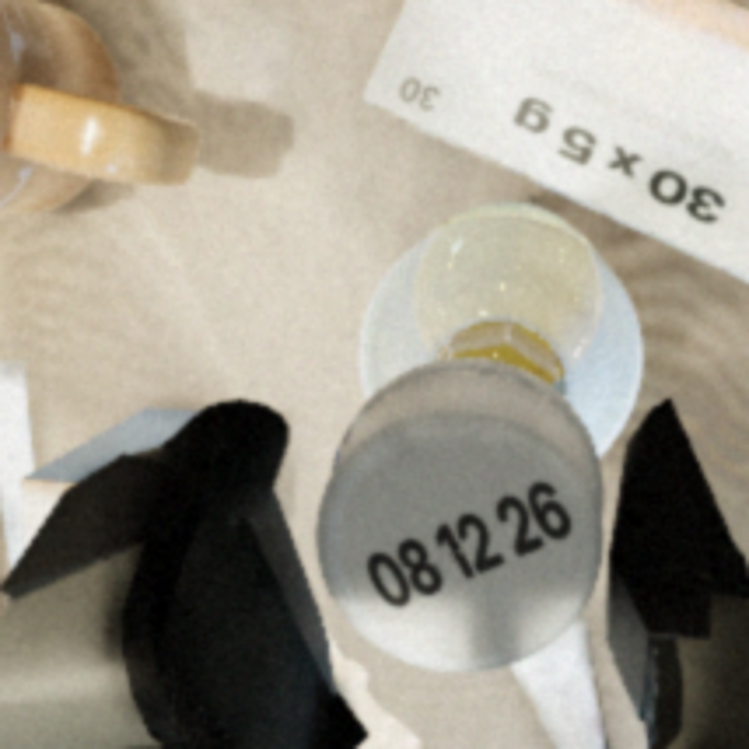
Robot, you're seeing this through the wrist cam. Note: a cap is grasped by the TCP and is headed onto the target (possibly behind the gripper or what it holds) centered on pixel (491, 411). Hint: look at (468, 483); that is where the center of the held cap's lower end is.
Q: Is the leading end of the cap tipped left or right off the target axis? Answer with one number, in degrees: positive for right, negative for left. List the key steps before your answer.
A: Leading end at (468, 483)
20 mm back along its center line: (458, 547)
If it were straight, that would be at (460, 535)
The difference has a component of 2.0 px left
At about 9.62 px/mm, that's 2.0 / 9.62 = 0.2 mm
Its back end leans asin(0.2 / 20) = 1° that way, so its leading end points right
Final answer: 1
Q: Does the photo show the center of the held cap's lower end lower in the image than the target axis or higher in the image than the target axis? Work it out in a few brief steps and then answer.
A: Leading end at (468, 483), target at (491, 411)
Gap along the axis ≈ 57.8 mm
Pushed straight on, it lands at (483, 393)
Its miss has a component of 17.9 px up in the image
Scale that way ≈ 5.69 px/mm
Offset = 17.9 / 5.69 = 3.1 mm
Final answer: Higher
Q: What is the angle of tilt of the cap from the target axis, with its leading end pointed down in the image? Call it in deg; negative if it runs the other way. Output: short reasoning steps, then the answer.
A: Leading end at (468, 483)
20 mm back along its center line: (458, 547)
If it were straight, that would be at (460, 535)
The difference has a component of 12.5 px down in the image
At about 9.05 px/mm, that's 12.5 / 9.05 = 1.4 mm
Its back end leans asin(1.4 / 20) = 4° that way, so its leading end points up in the image
Final answer: -4
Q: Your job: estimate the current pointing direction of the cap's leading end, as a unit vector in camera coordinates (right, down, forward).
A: [0.07, -0.15, 0.99]
